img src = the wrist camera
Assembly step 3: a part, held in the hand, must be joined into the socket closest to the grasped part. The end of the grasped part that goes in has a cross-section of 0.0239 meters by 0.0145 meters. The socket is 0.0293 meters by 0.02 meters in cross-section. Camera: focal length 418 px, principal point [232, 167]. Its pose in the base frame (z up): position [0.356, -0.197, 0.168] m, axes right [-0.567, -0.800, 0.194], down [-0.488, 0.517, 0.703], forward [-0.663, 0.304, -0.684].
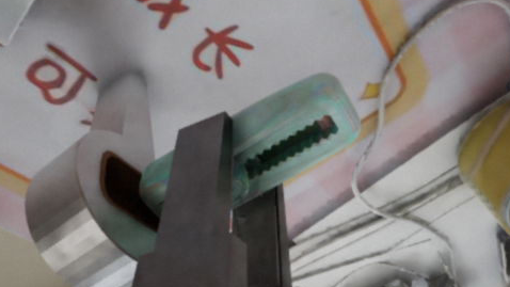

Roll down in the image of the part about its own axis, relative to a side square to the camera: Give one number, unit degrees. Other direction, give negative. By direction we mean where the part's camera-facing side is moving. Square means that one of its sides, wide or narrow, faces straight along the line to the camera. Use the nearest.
33
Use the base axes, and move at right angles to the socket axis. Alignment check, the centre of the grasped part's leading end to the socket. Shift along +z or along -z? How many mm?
1.1 mm -z
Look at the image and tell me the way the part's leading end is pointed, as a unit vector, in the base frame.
[0.04, 1.00, -0.07]
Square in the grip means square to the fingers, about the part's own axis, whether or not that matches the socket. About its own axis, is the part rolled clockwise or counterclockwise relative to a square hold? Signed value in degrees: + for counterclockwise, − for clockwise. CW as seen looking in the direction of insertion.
-12
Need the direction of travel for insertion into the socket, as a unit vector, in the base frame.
[0.00, 1.00, 0.00]
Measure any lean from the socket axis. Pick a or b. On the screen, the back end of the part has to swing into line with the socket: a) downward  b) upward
b
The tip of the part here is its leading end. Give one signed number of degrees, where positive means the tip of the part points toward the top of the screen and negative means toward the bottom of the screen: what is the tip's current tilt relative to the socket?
4
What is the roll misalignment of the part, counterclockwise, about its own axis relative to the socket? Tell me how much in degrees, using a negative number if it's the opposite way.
-8
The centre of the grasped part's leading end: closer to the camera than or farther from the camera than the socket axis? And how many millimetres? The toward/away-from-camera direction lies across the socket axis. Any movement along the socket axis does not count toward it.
3.1 mm farther
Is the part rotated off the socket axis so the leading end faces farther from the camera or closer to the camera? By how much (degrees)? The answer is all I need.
1° farther
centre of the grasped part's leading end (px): [154, 204]
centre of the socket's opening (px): [140, 195]
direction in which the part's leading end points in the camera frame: [-0.84, 0.45, 0.32]
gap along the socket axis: 0.9 mm
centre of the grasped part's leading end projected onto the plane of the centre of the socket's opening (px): [152, 206]
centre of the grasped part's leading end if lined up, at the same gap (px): [142, 194]
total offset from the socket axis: 6.0 mm
